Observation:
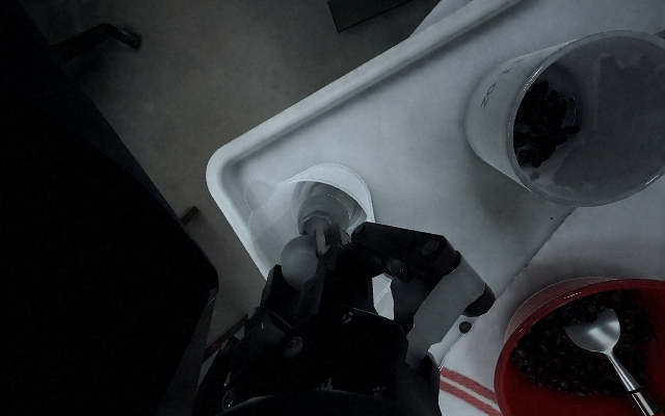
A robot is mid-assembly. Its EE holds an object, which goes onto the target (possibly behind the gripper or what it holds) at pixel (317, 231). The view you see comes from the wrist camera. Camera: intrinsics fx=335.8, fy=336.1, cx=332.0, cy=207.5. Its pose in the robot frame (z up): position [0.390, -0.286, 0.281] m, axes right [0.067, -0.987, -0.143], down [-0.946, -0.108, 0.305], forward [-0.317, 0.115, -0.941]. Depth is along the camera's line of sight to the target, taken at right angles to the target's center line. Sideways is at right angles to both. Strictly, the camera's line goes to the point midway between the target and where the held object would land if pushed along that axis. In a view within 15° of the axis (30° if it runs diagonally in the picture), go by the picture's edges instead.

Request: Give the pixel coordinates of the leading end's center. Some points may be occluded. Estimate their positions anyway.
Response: [307, 259]

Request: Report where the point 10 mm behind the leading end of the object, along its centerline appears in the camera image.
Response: [307, 268]

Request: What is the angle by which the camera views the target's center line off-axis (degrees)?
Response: 24°

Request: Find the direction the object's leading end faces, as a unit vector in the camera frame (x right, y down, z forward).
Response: [-0.06, -0.31, 0.95]

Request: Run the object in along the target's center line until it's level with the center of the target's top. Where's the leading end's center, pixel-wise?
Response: [318, 237]

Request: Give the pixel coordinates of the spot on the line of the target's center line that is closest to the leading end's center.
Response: [306, 253]

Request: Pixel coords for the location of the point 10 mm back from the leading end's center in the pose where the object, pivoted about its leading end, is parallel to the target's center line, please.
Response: [303, 268]

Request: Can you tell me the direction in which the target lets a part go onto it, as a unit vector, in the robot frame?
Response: [0.00, 0.00, -1.00]

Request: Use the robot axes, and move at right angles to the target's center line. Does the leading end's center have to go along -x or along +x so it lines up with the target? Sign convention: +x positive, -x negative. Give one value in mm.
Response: 4.4

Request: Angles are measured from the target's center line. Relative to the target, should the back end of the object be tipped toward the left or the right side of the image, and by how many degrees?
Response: Toward the left side, 11 degrees

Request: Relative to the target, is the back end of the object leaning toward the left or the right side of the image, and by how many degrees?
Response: Toward the right side, 11 degrees

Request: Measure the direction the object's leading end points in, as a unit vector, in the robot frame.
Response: [-0.01, 0.20, -0.98]

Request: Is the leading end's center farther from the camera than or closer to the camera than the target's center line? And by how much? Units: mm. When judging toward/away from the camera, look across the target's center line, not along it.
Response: Farther, 3.8 mm

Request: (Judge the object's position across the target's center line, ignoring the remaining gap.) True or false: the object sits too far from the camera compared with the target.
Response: True

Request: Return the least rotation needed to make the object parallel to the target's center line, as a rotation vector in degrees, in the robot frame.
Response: [-12, 0, 0]

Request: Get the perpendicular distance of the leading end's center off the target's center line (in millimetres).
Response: 4.4 mm
